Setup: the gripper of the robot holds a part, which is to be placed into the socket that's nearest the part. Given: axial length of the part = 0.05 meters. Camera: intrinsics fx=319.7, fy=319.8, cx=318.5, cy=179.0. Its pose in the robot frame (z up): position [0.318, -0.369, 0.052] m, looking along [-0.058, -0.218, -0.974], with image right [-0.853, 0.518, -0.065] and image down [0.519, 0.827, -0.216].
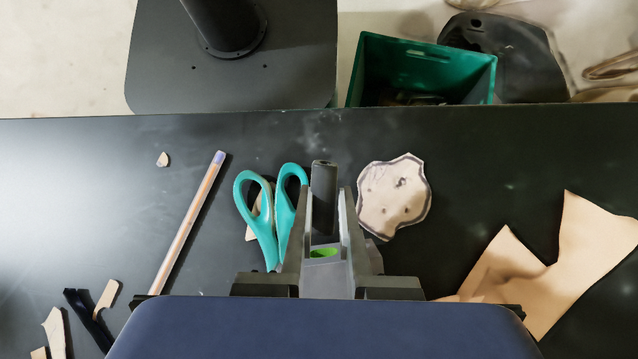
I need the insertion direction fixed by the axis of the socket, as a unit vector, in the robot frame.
[0.40, 0.86, -0.32]

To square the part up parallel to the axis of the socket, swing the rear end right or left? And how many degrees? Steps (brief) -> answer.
Leading end at [320, 230]
30 mm back along its center line: [323, 190]
If it were straight, that would be at [315, 187]
The difference has a component of 8.2 px right
At about 1.48 px/mm, that's 8.2 / 1.48 = 5.5 mm
Its rear end leans asin(5.5 / 30) = 11° that way, so its leading end points left
Answer: Left, 11°

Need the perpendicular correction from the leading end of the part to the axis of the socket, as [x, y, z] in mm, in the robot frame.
[0.1, -2.0, -5.3]

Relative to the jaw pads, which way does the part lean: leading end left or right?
Left

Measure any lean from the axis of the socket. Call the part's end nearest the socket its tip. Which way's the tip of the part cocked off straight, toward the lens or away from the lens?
Away

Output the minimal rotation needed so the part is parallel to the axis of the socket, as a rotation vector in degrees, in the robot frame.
[14, -2, 11]

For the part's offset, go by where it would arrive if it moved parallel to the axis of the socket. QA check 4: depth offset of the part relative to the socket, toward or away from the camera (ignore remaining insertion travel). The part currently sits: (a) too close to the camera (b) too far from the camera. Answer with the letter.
a

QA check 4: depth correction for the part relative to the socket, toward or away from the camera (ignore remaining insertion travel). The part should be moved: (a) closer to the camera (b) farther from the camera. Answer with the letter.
b

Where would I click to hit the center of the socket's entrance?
[322, 252]

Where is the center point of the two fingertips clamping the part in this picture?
[325, 197]

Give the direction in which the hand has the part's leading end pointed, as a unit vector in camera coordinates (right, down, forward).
[-0.07, 0.94, 0.33]

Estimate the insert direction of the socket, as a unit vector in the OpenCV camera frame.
[0.13, 0.99, 0.10]

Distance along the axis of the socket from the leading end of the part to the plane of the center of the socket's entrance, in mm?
17.8 mm

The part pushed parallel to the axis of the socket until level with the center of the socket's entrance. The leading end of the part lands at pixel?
[324, 255]

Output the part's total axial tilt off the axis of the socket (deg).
18°
